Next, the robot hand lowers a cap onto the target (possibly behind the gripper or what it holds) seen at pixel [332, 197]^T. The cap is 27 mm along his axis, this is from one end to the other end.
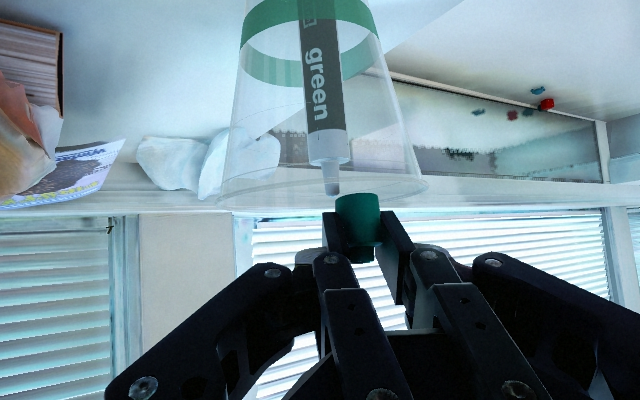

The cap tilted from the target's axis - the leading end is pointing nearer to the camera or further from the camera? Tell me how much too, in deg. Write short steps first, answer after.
If it were straight, the cap would be seen about 83° from end-on
It's seen about 74° from end-on
Its back end leans 83 - 74 = 9° nearer to the camera, so its leading end points further from the camera
So: Further, 9°
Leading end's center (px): [356, 197]
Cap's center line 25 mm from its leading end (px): [361, 257]
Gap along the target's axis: 1.5 mm
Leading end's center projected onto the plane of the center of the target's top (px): [355, 194]
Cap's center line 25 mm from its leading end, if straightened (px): [361, 257]
